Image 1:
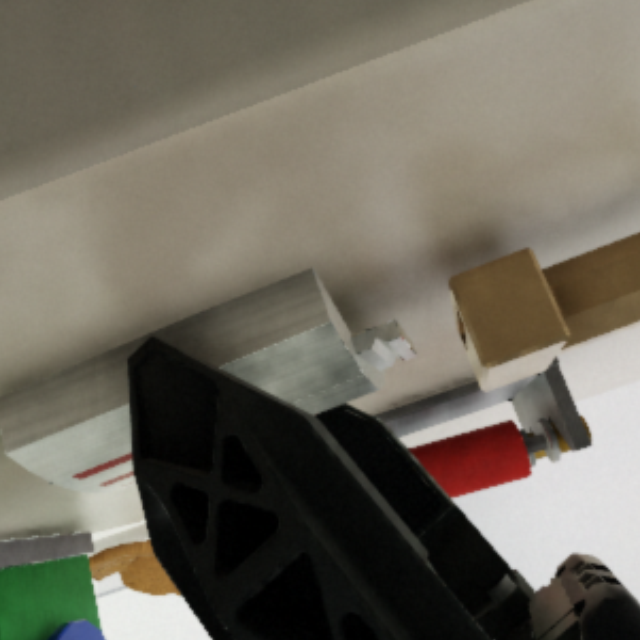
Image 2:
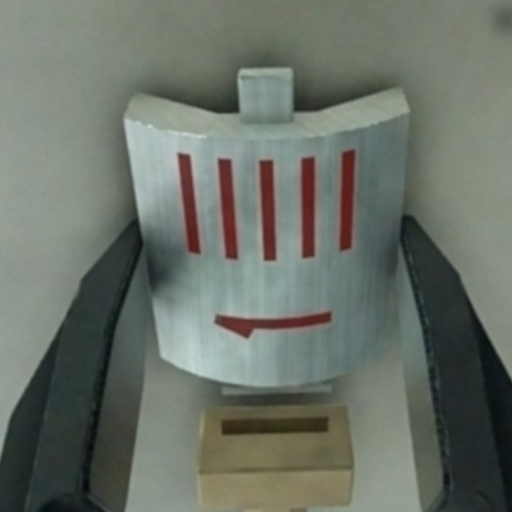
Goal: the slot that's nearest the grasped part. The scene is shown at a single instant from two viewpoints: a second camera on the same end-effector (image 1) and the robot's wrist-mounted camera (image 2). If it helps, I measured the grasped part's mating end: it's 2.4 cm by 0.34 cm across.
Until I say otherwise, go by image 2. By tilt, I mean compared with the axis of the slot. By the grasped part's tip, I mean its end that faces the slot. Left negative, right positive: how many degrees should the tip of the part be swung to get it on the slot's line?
-2°

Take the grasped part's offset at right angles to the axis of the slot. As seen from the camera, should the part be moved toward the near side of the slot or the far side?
near

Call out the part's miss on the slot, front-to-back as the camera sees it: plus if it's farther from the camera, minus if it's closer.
+2 mm

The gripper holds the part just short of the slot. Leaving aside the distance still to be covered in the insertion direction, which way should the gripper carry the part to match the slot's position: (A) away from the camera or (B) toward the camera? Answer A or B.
B
